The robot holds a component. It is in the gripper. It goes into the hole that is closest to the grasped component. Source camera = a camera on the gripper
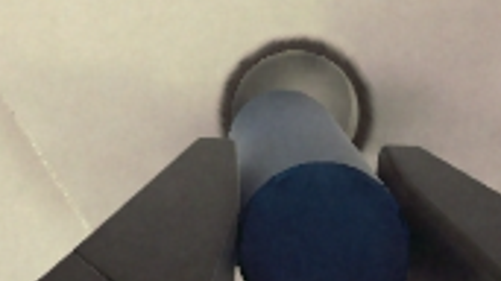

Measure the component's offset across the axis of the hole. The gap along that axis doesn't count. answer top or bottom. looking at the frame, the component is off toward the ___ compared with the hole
bottom
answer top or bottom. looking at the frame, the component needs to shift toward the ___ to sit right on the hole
top
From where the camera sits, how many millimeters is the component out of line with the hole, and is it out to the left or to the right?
1.8 mm, to the left
